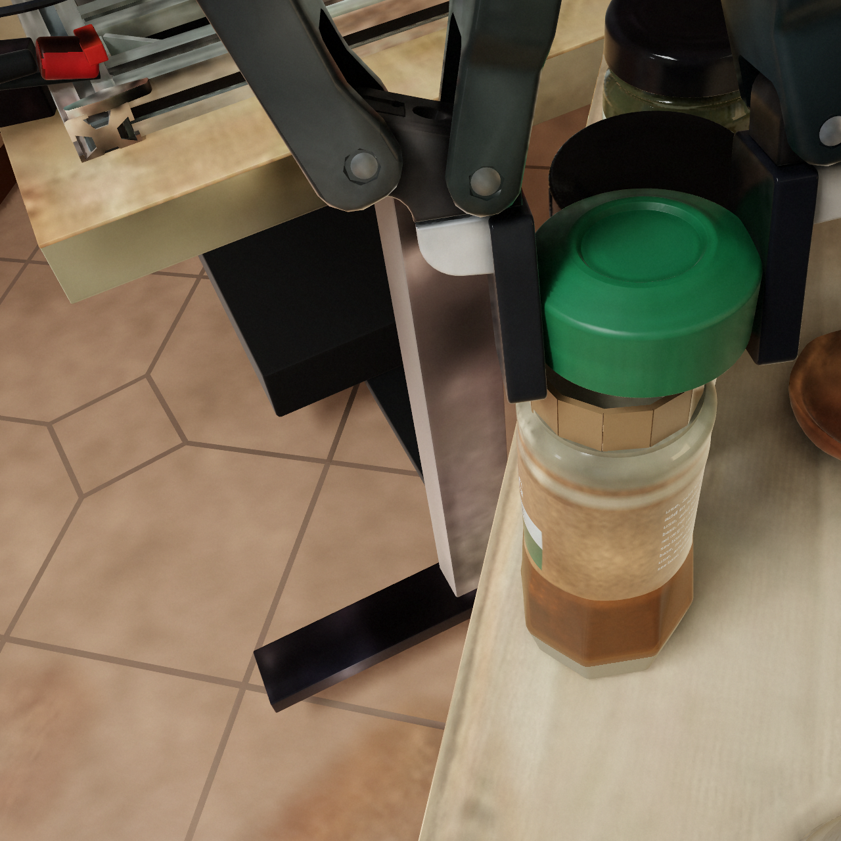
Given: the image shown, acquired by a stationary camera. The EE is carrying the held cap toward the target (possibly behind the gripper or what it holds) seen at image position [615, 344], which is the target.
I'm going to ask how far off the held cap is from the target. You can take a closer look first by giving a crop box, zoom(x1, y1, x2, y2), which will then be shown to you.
zoom(430, 120, 830, 520)
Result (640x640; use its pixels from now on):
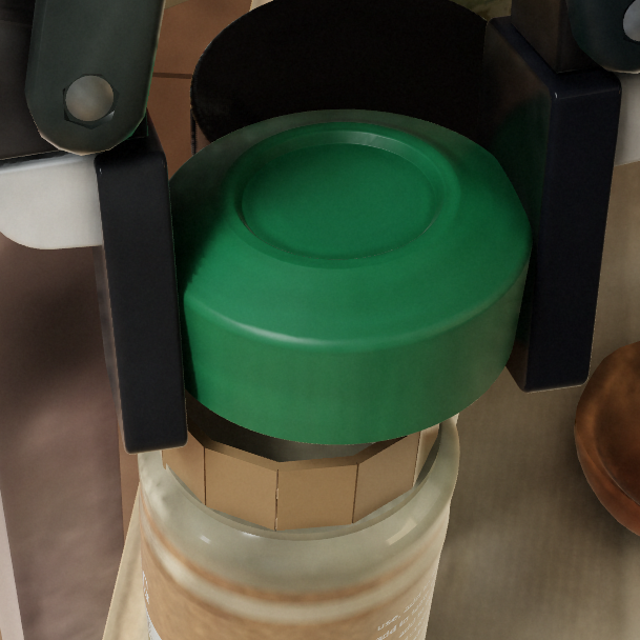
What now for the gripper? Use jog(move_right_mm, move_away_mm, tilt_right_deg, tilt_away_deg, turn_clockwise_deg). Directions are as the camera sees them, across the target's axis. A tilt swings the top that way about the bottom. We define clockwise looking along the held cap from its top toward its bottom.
jog(-4.0, 1.0, 1, -4, 0)
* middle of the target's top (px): (296,358)
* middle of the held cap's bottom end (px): (332,319)
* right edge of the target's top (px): (445,364)
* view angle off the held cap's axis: 48°
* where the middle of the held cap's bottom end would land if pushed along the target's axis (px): (329,366)
